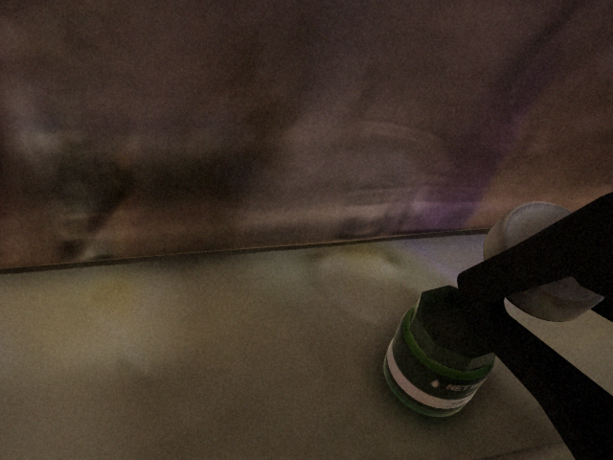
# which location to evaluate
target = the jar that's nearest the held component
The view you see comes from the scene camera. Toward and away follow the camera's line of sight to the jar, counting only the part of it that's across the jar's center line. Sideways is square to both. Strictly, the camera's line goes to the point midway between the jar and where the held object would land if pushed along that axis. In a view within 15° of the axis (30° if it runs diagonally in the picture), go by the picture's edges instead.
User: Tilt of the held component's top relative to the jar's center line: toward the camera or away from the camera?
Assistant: toward

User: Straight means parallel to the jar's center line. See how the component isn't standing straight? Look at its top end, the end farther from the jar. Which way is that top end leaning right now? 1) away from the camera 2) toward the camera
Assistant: 2

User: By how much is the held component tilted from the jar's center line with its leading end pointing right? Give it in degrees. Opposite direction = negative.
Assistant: -8

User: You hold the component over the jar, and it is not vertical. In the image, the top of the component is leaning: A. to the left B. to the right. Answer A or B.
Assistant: B

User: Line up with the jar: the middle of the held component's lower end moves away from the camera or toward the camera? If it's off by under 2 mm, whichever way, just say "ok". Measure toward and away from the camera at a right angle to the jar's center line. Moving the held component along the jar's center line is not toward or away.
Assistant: toward

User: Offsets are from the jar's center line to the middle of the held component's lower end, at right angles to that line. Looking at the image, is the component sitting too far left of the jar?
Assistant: No

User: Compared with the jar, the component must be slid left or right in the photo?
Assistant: Left

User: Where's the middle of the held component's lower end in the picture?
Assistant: x=538, y=267

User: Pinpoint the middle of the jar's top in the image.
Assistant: x=460, y=319

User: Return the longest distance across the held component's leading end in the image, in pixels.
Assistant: 126 px

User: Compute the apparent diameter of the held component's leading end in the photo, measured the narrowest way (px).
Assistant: 87 px

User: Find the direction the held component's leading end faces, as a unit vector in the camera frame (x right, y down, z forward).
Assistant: [-0.18, 0.54, 0.82]

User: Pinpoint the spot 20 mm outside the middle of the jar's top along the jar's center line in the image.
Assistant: x=487, y=272

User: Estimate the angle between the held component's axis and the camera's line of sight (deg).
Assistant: 44 deg

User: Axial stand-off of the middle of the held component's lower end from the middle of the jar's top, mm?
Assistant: 21 mm

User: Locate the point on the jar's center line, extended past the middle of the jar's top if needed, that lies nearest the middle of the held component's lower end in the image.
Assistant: x=488, y=269

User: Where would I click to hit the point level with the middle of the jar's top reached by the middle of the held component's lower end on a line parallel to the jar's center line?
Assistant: x=506, y=316

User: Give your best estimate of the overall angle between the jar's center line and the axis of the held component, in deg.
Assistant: 14 deg
